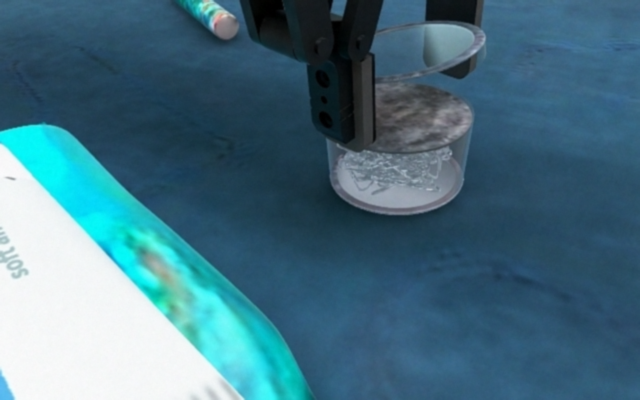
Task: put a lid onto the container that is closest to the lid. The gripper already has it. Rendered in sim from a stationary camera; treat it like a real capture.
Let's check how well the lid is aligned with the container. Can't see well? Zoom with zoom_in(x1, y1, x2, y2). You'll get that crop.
zoom_in(310, 0, 560, 250)
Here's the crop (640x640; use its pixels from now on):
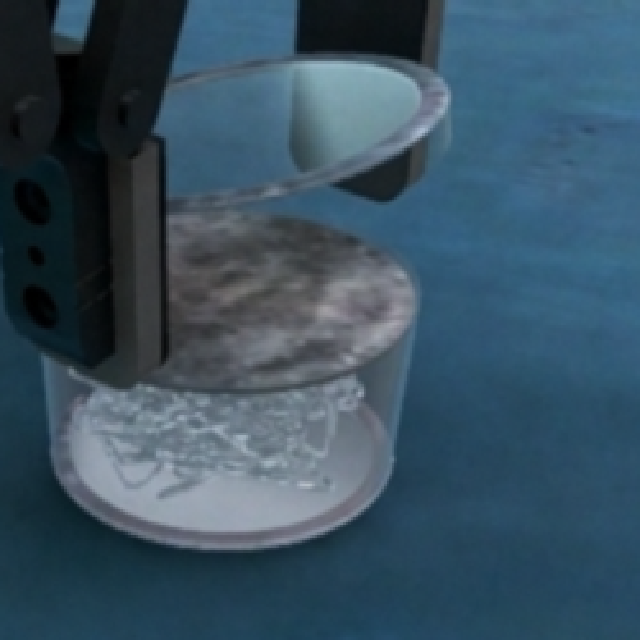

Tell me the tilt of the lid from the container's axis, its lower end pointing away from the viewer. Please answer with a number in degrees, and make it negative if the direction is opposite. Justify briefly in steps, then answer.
If it were straight, the lid would be seen about 66° from end-on
It's seen about 70° from end-on
Its tail end leans 70 - 66 = 4° away from the viewer, so its lower end points toward the viewer
Answer: -4

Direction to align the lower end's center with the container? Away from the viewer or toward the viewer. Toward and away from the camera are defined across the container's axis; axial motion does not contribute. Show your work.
Lower end at (240, 163), container at (225, 291)
Gap along the axis ≈ 19.4 mm
Pushed straight on, it lands at (235, 280)
Its miss has a component of 11.1 px away from the viewer
Scale that way ≈ 3.07 px/mm
Offset = 11.1 / 3.07 = 3.6 mm
Answer: toward

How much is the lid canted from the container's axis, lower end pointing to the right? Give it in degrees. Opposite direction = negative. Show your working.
Lower end at (240, 163)
10 mm back along its center line: (230, 97)
If it were straight, that would be at (243, 98)
The difference has a component of 13.0 px to the left
At about 6.99 px/mm, that's 13.0 / 6.99 = 1.9 mm
Its tail end leans asin(1.9 / 10) = 11° that way, so its lower end points to the right
Answer: 11

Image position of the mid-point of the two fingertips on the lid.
(234, 251)

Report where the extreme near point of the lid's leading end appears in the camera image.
(235, 243)

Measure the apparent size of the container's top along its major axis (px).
385 px

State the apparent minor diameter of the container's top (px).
182 px

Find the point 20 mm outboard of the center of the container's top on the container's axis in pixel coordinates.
(229, 169)

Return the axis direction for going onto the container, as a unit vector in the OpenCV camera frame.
[0.04, 0.81, 0.59]

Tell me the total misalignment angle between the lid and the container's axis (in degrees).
11°

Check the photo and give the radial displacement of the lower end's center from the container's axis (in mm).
3.9 mm
